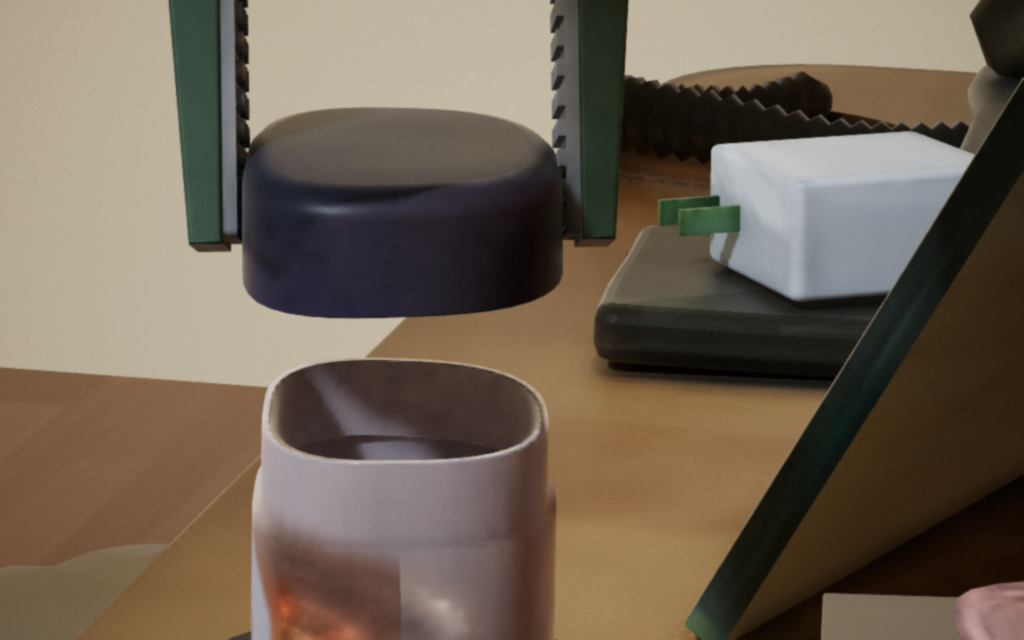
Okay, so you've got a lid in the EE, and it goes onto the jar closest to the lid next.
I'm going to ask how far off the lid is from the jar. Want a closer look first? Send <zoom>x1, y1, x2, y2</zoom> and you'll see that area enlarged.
<zoom>100, 40, 630, 570</zoom>
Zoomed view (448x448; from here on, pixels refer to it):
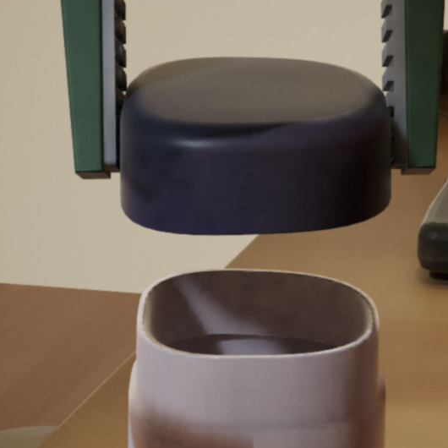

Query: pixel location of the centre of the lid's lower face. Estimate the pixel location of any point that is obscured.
(256, 190)

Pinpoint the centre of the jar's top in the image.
(258, 310)

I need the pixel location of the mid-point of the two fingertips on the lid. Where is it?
(255, 165)

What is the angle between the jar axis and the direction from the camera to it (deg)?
74°

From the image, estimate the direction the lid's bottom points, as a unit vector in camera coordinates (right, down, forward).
[-0.01, 0.97, 0.26]

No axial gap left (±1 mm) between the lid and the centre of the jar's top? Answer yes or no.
No

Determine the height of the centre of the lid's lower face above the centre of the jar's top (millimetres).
19.8 mm

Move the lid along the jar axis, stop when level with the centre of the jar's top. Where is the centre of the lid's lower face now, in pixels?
(255, 303)

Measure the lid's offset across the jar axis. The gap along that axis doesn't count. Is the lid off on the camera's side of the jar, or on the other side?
the other side

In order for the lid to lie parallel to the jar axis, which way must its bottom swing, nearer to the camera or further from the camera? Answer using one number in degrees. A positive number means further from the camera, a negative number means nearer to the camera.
0

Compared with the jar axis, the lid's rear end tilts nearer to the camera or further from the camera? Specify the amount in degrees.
0°

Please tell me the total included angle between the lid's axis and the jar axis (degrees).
1°
